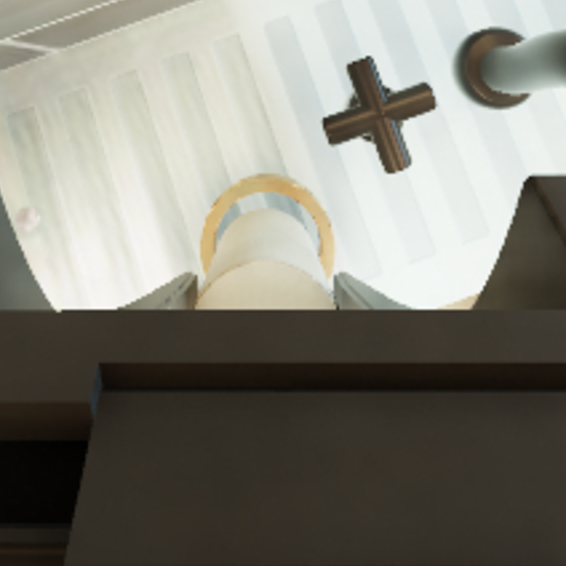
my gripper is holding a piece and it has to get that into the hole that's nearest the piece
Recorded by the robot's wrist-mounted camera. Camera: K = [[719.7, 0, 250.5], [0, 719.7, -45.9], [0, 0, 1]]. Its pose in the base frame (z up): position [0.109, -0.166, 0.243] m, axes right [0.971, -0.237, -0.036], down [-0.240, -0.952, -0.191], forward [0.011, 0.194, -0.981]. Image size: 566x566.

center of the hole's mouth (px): [267, 249]
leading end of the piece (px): [265, 260]
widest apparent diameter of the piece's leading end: 106 px
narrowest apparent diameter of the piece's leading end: 99 px
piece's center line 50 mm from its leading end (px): [266, 299]
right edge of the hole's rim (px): [322, 249]

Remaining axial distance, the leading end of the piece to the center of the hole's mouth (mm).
Unclear when looking along the axis: roughly 0 to 9 mm. A look from the side would settle it.
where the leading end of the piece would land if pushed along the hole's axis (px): [266, 259]
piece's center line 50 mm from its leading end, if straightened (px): [262, 309]

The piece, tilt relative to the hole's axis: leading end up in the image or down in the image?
down

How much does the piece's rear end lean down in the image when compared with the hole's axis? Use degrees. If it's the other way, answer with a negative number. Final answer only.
-3

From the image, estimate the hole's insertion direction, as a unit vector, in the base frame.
[0.00, 0.00, -1.00]

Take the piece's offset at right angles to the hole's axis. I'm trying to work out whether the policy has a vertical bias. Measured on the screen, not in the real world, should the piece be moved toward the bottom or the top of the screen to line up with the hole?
Top

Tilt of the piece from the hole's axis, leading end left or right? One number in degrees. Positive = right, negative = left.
-1

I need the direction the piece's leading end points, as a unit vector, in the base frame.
[-0.03, -0.04, -1.00]
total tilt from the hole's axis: 3°
